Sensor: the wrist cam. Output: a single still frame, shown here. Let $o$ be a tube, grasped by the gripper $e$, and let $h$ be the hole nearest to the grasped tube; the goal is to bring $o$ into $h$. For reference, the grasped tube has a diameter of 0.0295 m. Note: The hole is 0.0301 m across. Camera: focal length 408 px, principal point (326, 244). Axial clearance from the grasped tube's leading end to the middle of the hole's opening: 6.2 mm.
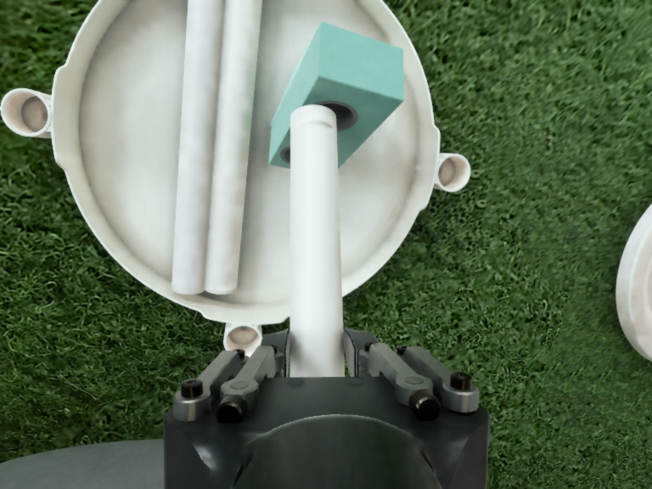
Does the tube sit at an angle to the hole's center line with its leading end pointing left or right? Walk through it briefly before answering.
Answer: Leading end at (313, 118)
50 mm back along its center line: (314, 189)
If it were straight, that would be at (309, 189)
The difference has a component of 4.7 px right
At about 1.64 px/mm, that's 4.7 / 1.64 = 2.9 mm
Its rear end leans asin(2.9 / 50) = 3° that way, so its leading end points left
=> left
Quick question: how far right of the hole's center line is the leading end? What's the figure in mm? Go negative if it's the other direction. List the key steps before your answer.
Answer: Leading end at (313, 118), hole at (330, 117)
Gap along the axis ≈ 6.2 mm
Pushed straight in, it lands at (313, 109)
Its miss has a component of 17.3 px left
Scale that way ≈ 1.52 px/mm
Offset = 17.3 / 1.52 = 11.4 mm
=> -11.4
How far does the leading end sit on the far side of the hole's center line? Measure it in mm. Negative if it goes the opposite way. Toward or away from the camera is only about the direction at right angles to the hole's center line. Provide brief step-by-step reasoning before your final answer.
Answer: Leading end at (313, 118), hole at (330, 117)
Gap along the axis ≈ 6.2 mm
Pushed straight in, it lands at (313, 109)
Its miss has a component of 6.6 px towards the camera
Scale that way ≈ 0.88 px/mm
Offset = 6.6 / 0.88 = 7.5 mm
=> -7.5
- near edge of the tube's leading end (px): (313, 104)
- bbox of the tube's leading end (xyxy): [290, 104, 336, 130]
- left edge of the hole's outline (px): (308, 116)
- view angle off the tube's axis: 57°
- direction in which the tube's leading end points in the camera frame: [-0.02, -0.96, 0.27]
